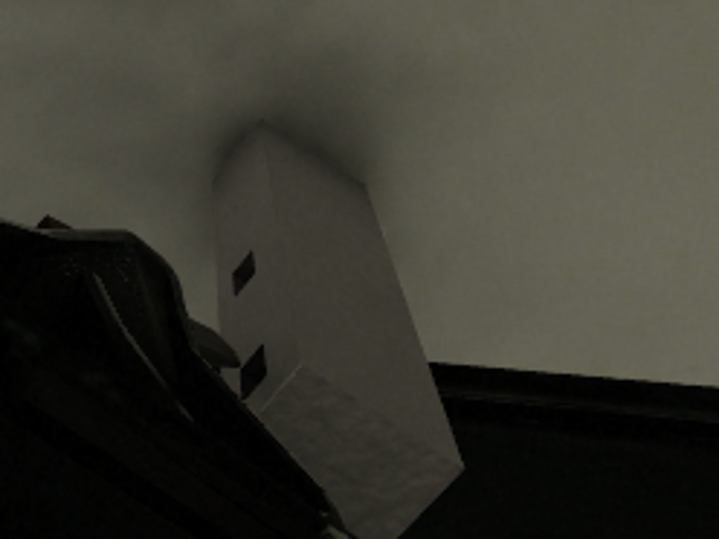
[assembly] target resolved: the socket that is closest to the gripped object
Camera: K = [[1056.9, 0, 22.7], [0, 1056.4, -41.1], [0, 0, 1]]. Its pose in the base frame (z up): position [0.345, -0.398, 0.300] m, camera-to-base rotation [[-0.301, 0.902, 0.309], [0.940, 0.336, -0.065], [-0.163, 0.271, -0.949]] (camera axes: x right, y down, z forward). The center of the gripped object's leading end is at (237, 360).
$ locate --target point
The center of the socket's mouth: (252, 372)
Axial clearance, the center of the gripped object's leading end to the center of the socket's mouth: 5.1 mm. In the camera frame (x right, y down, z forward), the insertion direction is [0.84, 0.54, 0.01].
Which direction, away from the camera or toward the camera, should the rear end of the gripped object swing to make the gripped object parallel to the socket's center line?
Away
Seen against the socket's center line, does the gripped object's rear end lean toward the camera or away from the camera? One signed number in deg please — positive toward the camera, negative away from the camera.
22
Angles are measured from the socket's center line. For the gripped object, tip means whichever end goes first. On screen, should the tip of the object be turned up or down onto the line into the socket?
down
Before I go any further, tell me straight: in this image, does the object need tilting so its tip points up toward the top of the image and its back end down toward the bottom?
No
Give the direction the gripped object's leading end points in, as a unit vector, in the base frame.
[0.34, 0.87, -0.37]
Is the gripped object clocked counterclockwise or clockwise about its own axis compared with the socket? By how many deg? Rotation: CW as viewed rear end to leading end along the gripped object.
Unclear from this view: somewhere between 33° clockwise and 9° counterclockwise. I'd look again from closer, or from another side.
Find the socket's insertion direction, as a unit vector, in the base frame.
[0.24, 0.97, 0.00]
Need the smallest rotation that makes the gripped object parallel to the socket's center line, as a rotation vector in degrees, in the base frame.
[21, -5, 7]
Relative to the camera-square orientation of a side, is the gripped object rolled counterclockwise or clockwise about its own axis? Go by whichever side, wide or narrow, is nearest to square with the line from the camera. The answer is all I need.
Clockwise
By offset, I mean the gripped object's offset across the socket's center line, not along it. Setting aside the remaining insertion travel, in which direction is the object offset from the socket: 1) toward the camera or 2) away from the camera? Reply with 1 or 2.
1
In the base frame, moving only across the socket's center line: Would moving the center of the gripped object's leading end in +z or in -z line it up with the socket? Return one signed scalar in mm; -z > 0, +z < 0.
2.0
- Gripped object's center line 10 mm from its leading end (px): (202, 343)
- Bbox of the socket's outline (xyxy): [239, 342, 266, 404]
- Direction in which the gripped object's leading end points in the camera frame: [0.77, 0.49, 0.40]
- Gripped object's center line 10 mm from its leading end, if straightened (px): (196, 334)
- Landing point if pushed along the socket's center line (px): (258, 373)
